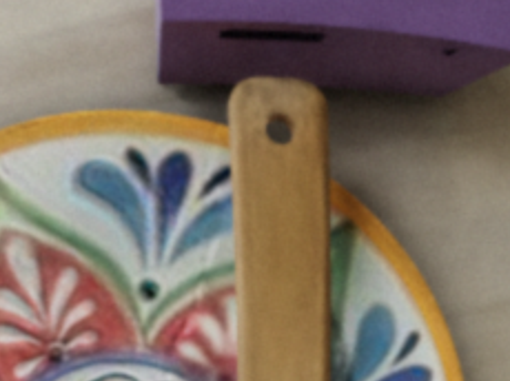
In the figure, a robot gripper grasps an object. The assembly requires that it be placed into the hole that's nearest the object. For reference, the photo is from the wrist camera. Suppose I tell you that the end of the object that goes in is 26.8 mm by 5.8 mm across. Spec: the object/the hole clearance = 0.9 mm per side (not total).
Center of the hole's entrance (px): (272, 35)
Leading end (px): (276, 81)
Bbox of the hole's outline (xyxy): [218, 29, 327, 42]
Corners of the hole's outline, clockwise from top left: (221, 29), (327, 33), (320, 42), (218, 38)
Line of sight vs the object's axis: 66°
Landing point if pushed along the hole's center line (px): (274, 38)

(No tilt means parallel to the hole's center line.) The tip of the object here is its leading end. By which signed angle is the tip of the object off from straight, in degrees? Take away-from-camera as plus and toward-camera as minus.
+8°

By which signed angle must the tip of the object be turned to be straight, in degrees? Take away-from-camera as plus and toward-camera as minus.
-8°

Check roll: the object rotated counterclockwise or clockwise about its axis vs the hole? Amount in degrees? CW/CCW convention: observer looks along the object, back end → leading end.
2° counterclockwise
